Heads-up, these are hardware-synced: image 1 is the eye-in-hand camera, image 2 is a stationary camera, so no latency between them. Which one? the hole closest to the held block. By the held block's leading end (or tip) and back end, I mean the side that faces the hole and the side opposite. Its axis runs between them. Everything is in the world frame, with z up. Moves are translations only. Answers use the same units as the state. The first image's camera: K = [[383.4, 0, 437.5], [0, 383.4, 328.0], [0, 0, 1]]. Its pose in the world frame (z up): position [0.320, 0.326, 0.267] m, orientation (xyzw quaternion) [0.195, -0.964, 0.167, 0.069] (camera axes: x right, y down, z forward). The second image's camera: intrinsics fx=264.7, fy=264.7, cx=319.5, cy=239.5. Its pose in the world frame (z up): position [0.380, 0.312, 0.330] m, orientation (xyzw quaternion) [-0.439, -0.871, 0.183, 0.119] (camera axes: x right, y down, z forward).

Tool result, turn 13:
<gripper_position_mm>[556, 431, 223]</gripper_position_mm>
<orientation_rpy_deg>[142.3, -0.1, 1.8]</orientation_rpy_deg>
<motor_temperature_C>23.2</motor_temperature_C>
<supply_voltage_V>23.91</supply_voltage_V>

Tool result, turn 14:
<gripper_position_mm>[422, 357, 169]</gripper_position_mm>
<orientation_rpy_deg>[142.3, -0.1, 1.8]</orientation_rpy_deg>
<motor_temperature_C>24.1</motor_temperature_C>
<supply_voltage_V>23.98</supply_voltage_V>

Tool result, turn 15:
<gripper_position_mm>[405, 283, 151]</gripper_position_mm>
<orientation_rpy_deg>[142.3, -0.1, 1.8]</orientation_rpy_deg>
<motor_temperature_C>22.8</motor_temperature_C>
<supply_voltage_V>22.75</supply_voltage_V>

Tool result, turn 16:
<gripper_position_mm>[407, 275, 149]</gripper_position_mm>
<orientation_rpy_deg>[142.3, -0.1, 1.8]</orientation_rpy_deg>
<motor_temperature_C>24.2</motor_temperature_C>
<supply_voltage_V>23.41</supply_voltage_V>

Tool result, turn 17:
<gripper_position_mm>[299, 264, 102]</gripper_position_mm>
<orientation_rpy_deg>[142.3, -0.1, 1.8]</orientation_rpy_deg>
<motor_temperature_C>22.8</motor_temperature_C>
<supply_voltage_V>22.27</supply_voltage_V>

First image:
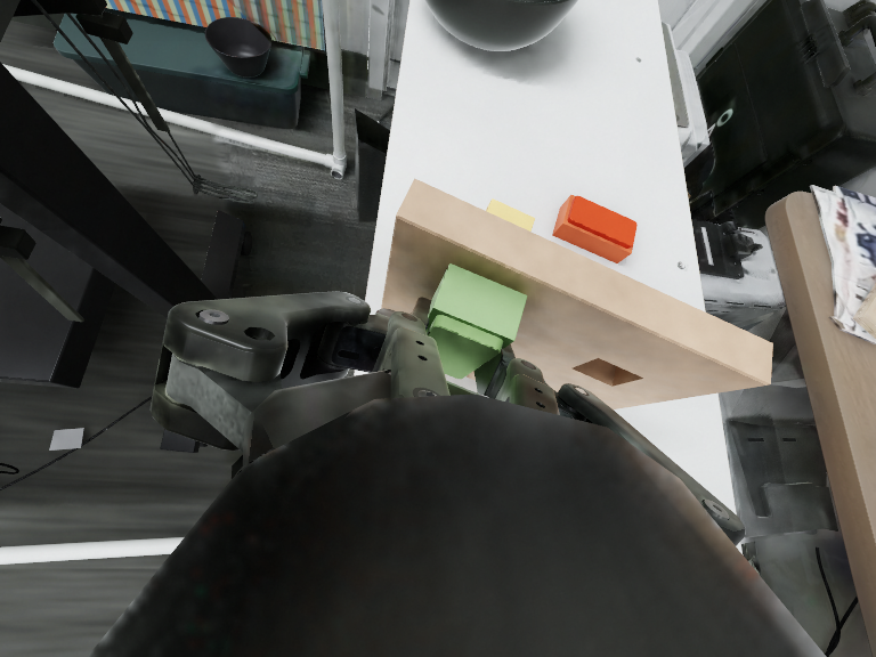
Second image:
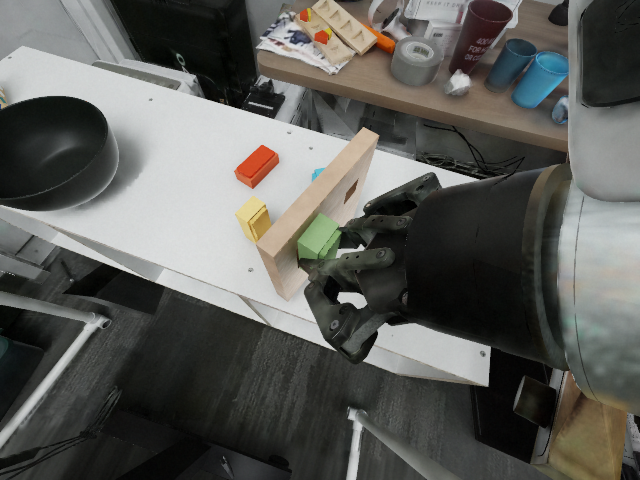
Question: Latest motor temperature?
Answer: 22.8 C
